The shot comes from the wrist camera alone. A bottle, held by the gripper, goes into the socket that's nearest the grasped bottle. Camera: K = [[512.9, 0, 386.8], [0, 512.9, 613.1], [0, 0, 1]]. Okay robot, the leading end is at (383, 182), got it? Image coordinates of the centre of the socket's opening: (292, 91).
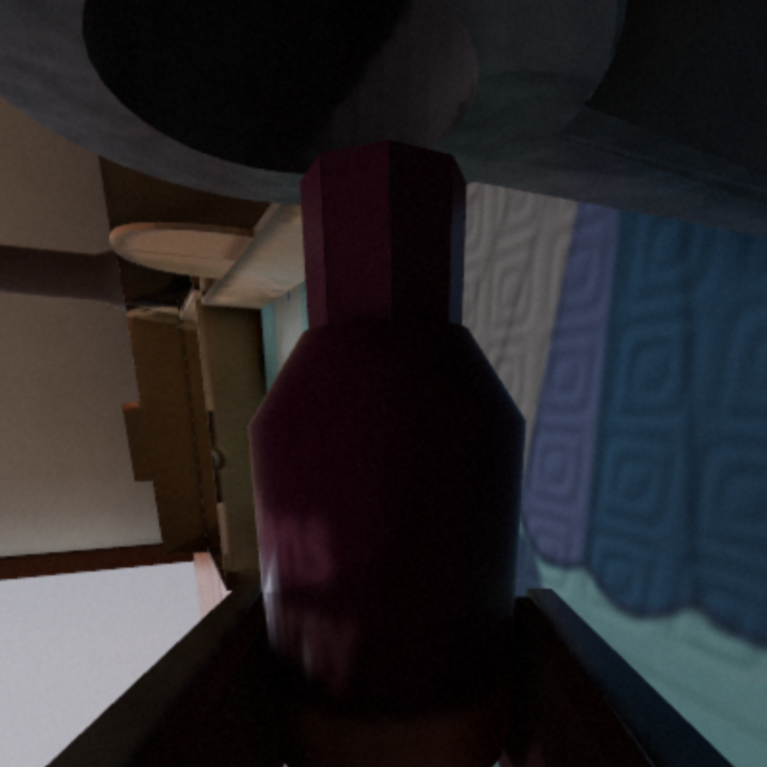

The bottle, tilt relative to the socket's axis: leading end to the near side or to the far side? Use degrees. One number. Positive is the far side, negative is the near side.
0.7
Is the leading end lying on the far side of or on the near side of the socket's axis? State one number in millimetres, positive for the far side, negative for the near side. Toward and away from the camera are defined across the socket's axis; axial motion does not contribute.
1
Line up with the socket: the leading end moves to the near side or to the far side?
near side
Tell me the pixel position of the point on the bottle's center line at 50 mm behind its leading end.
(391, 655)
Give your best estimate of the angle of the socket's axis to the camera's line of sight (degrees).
65.9 degrees
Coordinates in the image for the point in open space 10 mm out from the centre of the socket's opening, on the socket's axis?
(299, 228)
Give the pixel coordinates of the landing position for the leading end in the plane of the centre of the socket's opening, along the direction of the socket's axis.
(384, 105)
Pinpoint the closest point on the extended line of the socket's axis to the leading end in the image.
(296, 172)
